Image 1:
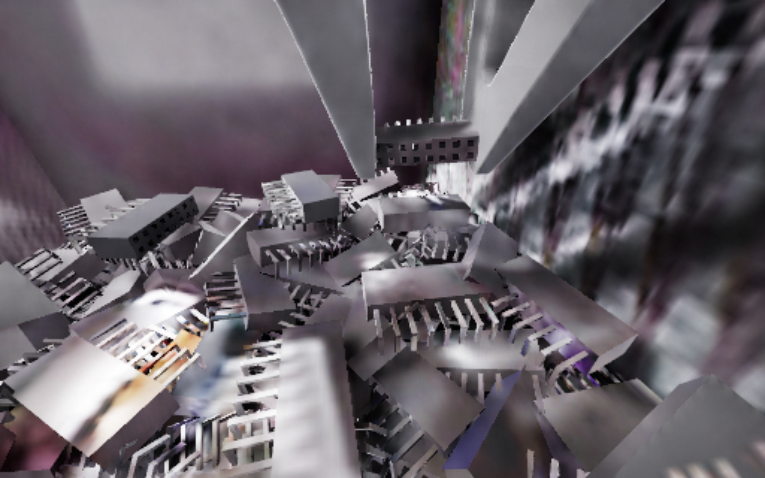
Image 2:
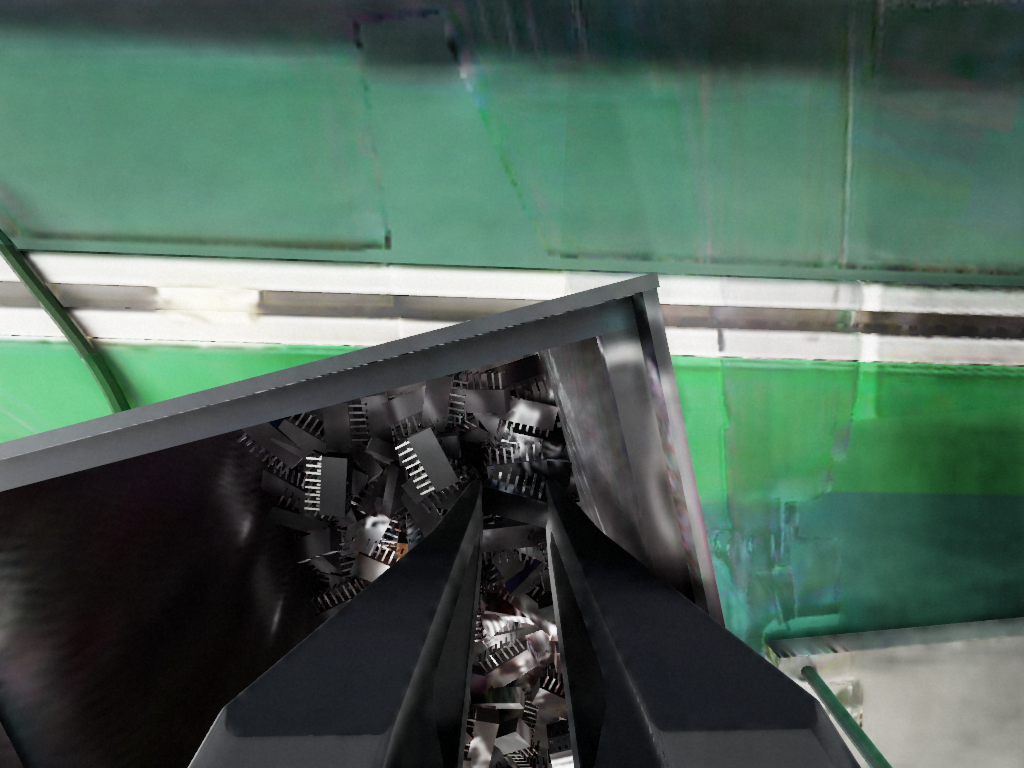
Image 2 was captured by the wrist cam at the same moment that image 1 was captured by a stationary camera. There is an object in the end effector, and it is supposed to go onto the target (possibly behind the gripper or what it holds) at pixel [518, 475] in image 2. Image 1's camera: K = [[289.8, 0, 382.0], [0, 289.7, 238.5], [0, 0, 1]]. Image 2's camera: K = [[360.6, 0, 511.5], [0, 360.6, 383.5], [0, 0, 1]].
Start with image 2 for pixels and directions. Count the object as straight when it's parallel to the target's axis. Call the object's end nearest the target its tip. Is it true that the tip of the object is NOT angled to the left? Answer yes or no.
yes

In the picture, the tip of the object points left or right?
right

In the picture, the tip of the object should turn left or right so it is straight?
left

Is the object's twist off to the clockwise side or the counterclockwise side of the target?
clockwise

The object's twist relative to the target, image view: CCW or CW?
CW

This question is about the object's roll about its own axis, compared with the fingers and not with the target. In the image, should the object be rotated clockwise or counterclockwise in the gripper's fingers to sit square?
counterclockwise

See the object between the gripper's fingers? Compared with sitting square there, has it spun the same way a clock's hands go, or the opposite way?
It has spun the same way as a clock's hands, by 12°.

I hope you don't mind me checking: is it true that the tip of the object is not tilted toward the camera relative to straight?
No
